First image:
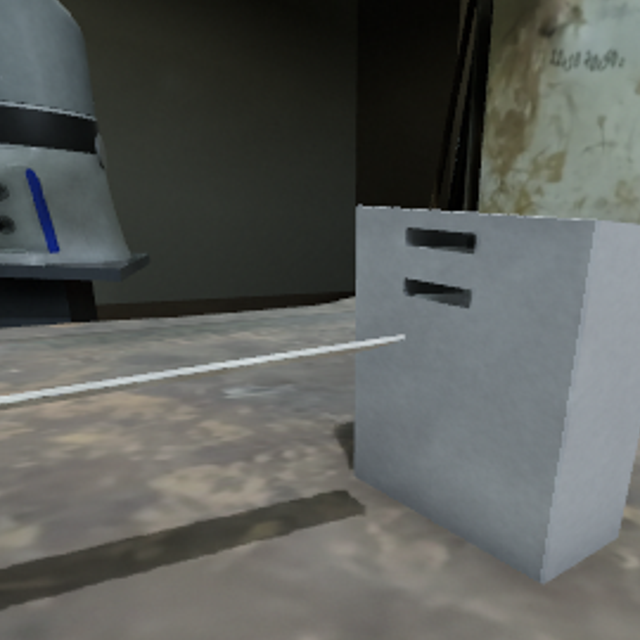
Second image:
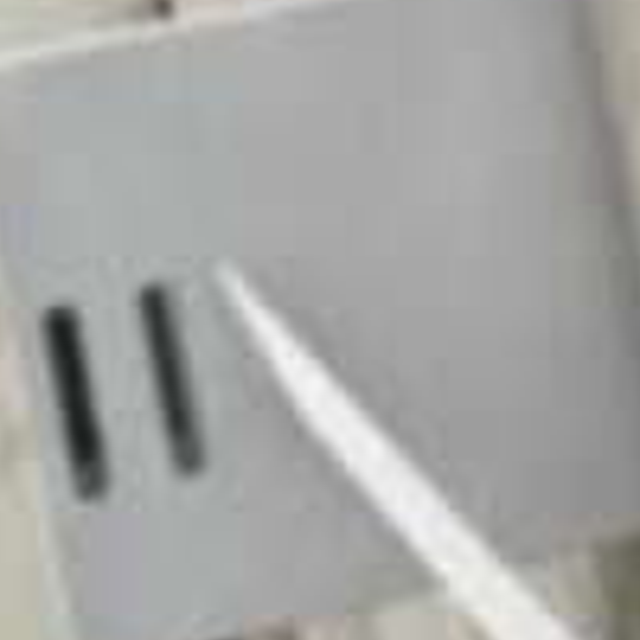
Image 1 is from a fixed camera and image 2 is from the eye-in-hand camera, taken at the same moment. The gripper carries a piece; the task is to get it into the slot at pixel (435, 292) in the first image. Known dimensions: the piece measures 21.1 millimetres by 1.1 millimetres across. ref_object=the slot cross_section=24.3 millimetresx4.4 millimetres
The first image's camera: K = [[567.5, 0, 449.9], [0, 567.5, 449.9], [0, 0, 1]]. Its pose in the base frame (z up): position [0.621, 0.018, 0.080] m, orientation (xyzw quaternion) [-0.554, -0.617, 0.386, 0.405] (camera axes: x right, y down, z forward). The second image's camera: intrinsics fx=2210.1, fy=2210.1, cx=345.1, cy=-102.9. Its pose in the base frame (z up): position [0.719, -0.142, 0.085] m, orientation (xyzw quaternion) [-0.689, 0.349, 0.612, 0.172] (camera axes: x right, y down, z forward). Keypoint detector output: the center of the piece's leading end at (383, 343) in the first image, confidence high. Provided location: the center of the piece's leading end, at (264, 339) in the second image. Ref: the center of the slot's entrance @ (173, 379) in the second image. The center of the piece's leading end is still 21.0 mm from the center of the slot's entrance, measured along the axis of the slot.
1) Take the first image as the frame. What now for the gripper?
Tilt the piece's rear end 3° up in the image and 11° toward the camera, pivoting on its leading end. Roll it 19° clockwise, as seen from its rear end. Move the piece 11 mm up in the image and 4 mm away from the camera. Then slide it straight in.
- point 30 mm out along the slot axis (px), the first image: (334, 296)
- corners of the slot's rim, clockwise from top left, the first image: (404, 277), (471, 290), (470, 309), (403, 295)
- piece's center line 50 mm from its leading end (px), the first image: (137, 382)
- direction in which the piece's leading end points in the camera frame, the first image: [0.82, -0.24, 0.51]
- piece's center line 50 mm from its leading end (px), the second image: (402, 494)
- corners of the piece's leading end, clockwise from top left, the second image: (219, 270), (227, 265), (308, 406), (300, 412)
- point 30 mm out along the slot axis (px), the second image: (202, 423)
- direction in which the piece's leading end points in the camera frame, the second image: [-0.30, -0.11, 0.95]
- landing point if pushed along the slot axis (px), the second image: (239, 314)
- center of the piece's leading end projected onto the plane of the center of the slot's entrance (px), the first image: (449, 336)
